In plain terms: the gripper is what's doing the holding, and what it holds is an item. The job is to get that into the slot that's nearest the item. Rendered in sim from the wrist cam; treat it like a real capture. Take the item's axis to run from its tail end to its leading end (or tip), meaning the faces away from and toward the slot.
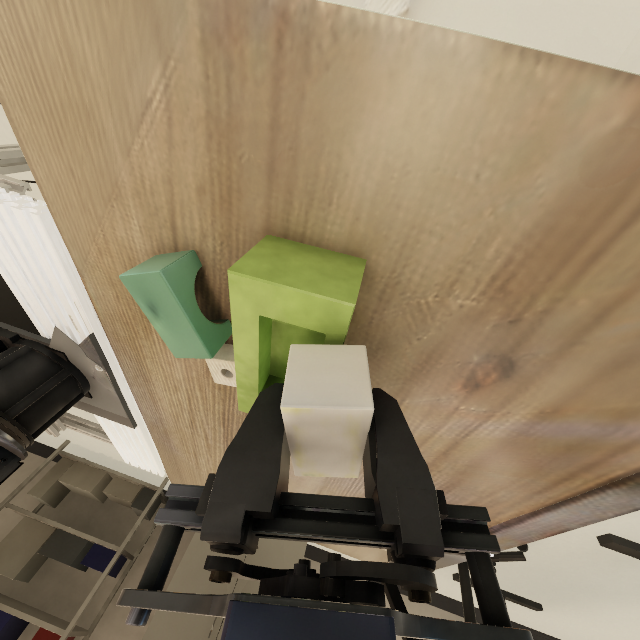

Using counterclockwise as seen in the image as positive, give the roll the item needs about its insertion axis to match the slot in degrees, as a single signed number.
-9

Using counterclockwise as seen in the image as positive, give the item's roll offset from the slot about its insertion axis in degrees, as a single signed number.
9

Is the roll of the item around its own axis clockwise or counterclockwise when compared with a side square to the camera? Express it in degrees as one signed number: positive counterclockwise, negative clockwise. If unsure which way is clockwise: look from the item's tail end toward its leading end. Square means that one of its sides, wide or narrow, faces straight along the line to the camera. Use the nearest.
0

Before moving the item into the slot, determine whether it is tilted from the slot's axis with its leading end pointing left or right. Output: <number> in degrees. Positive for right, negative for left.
-13

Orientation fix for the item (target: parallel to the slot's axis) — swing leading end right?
yes

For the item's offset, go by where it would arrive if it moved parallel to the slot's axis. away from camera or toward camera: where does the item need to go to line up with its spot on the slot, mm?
away from camera, 5.9 mm

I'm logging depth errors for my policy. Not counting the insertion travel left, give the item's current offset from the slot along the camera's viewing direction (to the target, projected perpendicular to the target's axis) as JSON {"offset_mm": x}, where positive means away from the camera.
{"offset_mm": -5.9}

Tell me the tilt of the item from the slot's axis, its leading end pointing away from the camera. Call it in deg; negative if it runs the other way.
-1
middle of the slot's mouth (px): (286, 370)
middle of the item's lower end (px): (327, 388)
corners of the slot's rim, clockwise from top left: (258, 314), (326, 334), (308, 412), (258, 396)
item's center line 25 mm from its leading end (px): (326, 440)
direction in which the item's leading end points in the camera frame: [0.03, -0.66, 0.75]
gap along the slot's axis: 6.1 mm
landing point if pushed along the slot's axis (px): (330, 378)
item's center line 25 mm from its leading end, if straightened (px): (314, 436)
